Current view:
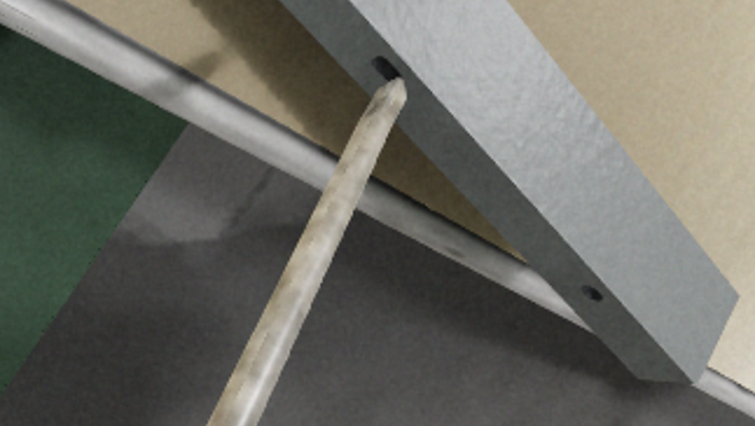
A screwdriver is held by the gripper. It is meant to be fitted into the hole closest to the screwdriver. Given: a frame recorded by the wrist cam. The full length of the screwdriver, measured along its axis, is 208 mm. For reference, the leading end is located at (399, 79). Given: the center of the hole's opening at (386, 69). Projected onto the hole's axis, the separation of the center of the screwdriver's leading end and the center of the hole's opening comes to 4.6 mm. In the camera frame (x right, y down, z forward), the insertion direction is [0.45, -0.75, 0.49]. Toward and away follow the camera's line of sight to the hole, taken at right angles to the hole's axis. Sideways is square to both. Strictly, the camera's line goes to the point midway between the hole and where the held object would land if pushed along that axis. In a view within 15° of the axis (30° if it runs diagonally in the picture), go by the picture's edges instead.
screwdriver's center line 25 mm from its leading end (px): (359, 163)
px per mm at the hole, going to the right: 5.2
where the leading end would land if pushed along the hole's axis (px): (413, 63)
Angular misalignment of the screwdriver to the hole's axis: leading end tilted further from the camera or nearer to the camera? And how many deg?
22° further
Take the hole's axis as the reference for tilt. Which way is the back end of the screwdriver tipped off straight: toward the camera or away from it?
The back end is tipped toward the camera.
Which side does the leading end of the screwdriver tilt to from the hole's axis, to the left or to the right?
left
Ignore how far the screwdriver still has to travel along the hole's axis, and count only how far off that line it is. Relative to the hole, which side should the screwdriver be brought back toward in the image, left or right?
Left
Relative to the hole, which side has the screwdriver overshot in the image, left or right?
Right
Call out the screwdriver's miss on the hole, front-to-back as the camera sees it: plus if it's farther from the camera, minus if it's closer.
-8.7 mm
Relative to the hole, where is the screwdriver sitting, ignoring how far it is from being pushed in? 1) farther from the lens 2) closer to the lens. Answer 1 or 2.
2
